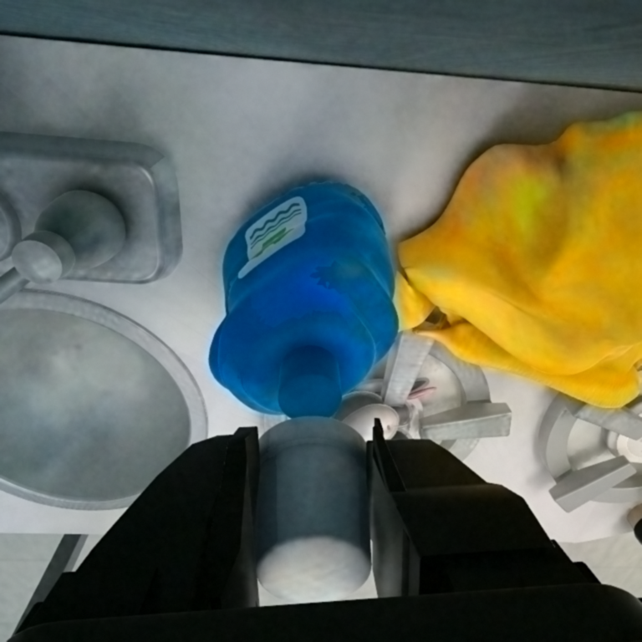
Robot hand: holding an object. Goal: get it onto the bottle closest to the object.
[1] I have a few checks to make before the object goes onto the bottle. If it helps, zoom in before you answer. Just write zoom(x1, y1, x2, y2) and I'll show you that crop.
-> zoom(150, 292, 500, 642)
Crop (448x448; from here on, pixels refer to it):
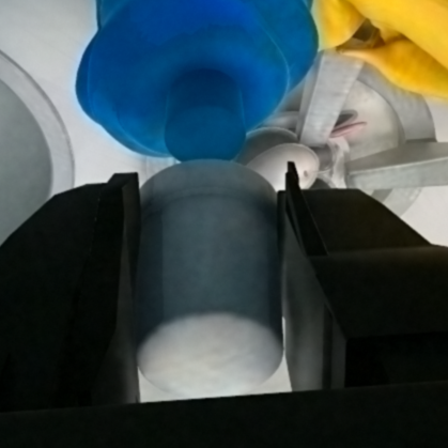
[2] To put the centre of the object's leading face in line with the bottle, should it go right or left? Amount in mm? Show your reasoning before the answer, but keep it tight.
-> Leading end at (206, 215), bottle at (205, 138)
Gap along the axis ≈ 16.1 mm
Pushed straight on, it lands at (204, 149)
Its miss has a component of 0.9 px left
Scale that way ≈ 5.32 px/mm
Offset = 0.9 / 5.32 = 0.2 mm
So: right, 0.2 mm
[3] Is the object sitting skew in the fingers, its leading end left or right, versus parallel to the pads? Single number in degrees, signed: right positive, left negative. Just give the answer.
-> 1
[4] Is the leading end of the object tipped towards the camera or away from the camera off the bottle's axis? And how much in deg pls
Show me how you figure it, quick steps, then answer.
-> If it were straight, the object would be seen about 47° from end-on
It's seen about 47° from end-on
Its rear end leans 47 - 47 = 0°
So: 0°
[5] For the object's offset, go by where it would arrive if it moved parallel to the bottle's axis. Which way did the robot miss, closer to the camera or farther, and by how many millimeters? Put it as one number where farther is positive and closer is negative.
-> +2.7 mm
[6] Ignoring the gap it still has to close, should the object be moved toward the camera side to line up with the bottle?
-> Yes
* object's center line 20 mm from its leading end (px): (209, 330)
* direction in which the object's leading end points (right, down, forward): [-0.04, -0.48, 0.88]
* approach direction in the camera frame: [-0.04, -0.49, 0.87]
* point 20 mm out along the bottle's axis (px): (207, 222)
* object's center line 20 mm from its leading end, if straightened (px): (208, 331)
